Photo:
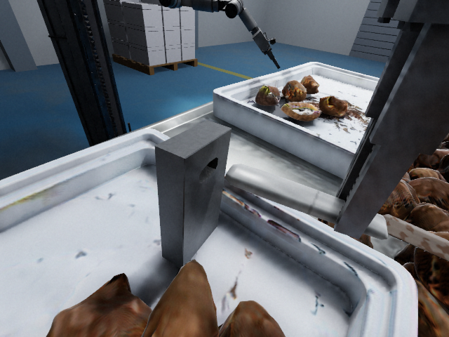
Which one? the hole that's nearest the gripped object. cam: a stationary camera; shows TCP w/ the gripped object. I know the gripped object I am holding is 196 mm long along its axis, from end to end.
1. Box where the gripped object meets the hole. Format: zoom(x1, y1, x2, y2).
zoom(140, 70, 340, 270)
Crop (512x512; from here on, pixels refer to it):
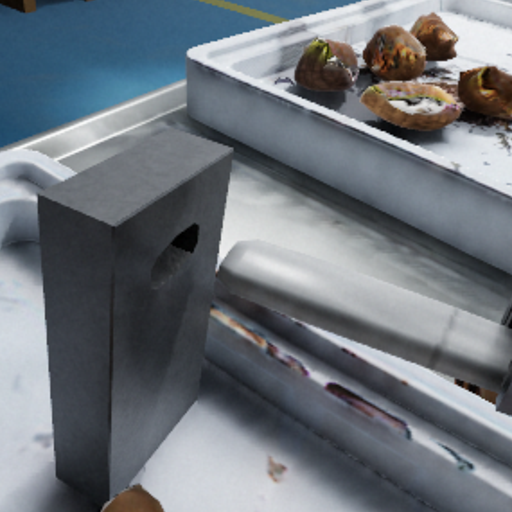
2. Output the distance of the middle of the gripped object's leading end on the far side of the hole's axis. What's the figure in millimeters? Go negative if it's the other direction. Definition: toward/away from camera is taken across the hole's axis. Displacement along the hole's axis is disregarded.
+6.4
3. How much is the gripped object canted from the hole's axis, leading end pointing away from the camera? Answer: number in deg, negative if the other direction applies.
-3
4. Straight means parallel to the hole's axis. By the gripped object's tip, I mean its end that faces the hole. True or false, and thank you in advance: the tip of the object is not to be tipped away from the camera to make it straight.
False
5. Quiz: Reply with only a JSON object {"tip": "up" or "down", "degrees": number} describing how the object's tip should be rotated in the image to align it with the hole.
{"tip": "up", "degrees": 2}
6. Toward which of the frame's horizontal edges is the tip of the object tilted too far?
Toward the bottom edge
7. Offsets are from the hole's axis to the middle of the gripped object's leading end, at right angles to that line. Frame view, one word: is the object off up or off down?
up
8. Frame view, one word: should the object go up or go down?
down
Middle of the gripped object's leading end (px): (224,257)
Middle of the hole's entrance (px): (175,255)
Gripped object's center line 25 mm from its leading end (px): (313,290)
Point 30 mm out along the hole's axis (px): (278,299)
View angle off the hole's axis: 66°
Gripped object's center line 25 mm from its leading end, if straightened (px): (311,293)
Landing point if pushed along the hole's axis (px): (191,243)
